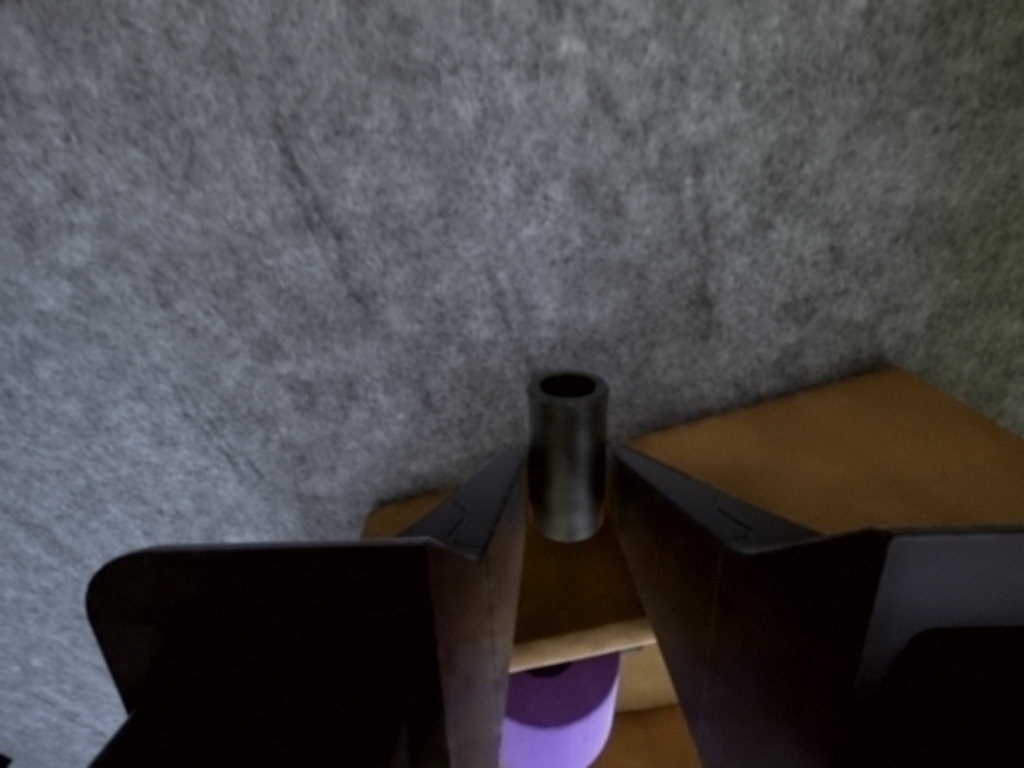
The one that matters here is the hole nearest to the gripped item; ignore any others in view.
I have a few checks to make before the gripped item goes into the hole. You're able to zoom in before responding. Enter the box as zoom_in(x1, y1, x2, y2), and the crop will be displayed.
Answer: zoom_in(310, 310, 750, 750)
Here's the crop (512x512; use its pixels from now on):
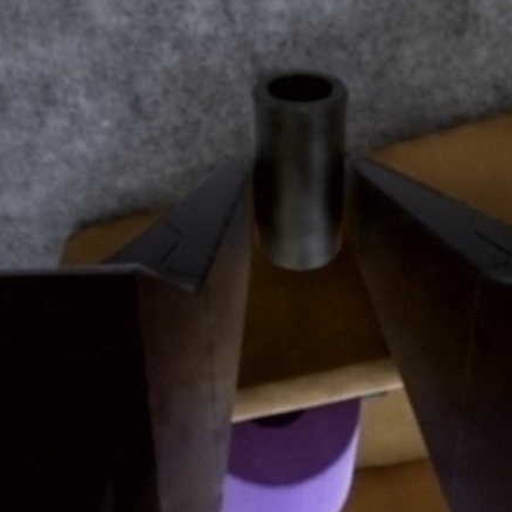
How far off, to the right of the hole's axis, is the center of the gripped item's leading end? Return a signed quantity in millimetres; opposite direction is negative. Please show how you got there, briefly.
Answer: Leading end at (297,240), hole at (270,384)
Gap along the axis ≈ 56.3 mm
Pushed straight in, it lands at (291,393)
Its miss has a component of 21.0 px to the right
Scale that way ≈ 3.74 px/mm
Offset = 21.0 / 3.74 = 5.6 mm
=> 5.6
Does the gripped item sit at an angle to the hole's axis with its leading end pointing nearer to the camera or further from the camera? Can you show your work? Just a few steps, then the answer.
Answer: Leading end at (297,240)
30 mm back along its center line: (299,115)
If it were straight, that would be at (302,123)
The difference has a component of 7.8 px further from the camera
At about 2.93 px/mm, that's 7.8 / 2.93 = 2.7 mm
Its tail end leans asin(2.7 / 30) = 5° that way, so its leading end points nearer to the camera
=> Nearer
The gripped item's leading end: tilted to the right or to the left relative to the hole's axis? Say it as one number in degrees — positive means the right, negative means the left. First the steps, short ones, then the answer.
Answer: Leading end at (297,240)
30 mm back along its center line: (299,115)
If it were straight, that would be at (302,123)
The difference has a component of 2.6 px to the left
At about 5.41 px/mm, that's 2.6 / 5.41 = 0.5 mm
Its tail end leans asin(0.5 / 30) = 1° that way, so its leading end points to the right
=> 1
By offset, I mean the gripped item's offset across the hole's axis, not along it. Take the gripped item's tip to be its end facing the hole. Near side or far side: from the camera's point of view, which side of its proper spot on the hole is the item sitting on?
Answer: Near side
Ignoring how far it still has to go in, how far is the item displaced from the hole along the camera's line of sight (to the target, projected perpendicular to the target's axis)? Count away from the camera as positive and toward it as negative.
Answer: -2.0 mm
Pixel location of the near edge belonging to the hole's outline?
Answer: (268,427)
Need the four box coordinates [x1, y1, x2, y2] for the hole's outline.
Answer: [230, 347, 311, 427]
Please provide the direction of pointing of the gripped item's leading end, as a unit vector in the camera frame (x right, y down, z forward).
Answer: [0.04, 0.91, 0.41]
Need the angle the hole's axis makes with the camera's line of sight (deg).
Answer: 30 deg
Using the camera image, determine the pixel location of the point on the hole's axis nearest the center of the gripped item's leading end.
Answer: (271,232)
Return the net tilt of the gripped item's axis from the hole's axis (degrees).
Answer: 5 deg
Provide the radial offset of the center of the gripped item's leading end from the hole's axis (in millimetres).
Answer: 6.0 mm
